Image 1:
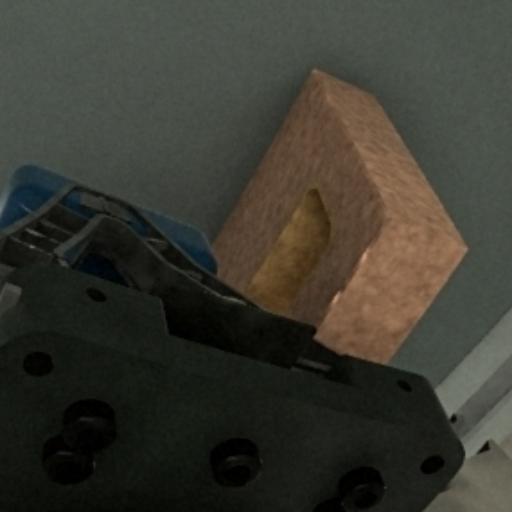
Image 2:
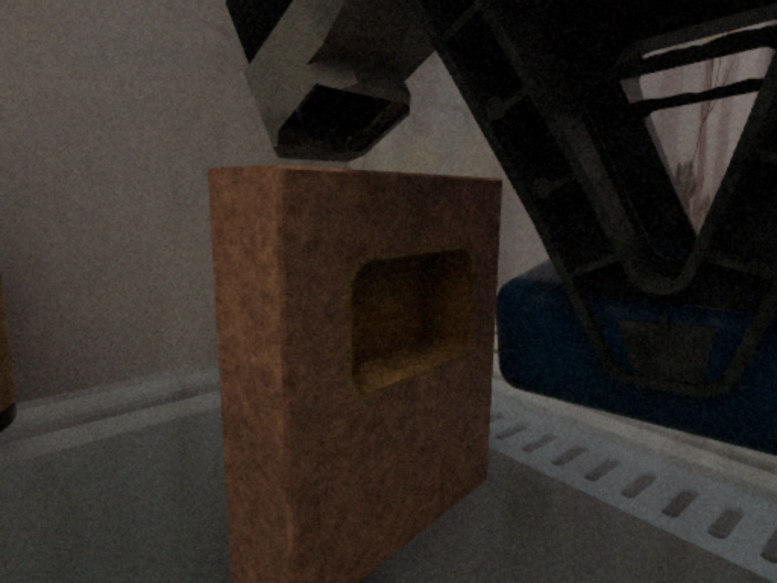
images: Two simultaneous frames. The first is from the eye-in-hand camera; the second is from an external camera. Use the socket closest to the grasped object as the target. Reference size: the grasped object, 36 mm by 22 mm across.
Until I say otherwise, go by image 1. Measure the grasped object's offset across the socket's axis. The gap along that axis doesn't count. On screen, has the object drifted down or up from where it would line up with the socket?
Down

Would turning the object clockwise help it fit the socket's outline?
Yes.

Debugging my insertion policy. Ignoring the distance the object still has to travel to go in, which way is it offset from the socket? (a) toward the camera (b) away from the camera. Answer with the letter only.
b

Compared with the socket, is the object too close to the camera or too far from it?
Too far
